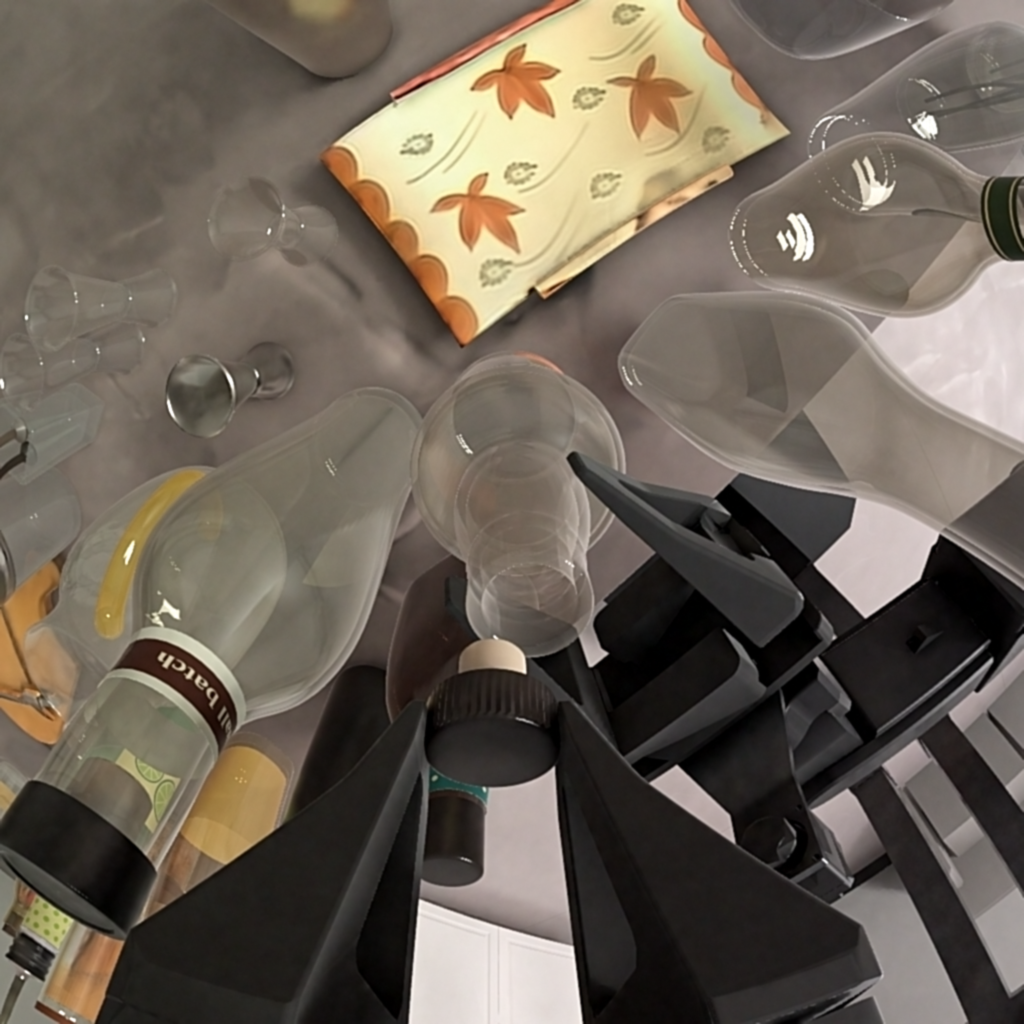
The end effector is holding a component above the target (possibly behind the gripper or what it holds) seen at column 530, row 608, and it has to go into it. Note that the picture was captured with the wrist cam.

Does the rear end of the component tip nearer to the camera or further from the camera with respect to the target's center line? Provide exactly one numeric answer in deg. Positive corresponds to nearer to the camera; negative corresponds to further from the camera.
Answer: -8
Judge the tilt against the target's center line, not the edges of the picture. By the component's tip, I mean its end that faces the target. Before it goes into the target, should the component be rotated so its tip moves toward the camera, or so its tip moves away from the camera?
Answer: It should be rotated so its tip moves away from the camera.
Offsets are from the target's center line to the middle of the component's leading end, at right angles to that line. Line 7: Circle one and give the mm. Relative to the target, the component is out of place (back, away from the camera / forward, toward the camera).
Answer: Back, away from the camera, 11.1 mm
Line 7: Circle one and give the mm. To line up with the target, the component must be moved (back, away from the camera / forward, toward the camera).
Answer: Forward, toward the camera, 11.1 mm
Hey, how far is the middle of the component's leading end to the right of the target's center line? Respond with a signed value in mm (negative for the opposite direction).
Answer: -9.2
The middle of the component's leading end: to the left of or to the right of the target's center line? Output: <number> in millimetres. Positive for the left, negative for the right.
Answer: 9.2
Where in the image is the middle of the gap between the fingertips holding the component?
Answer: (492, 722)
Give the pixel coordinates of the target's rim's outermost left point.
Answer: (480, 609)
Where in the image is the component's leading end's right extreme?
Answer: (525, 658)
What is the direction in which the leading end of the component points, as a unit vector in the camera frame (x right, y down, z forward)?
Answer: [-0.02, -0.52, 0.86]
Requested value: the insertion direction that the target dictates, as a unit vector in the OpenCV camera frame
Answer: [-0.02, -0.38, 0.92]
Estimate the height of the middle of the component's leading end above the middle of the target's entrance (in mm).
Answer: 4.8 mm
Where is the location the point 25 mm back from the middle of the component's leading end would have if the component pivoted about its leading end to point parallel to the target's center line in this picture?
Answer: (490, 736)
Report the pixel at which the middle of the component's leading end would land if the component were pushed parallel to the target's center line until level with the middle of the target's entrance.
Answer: (492, 647)
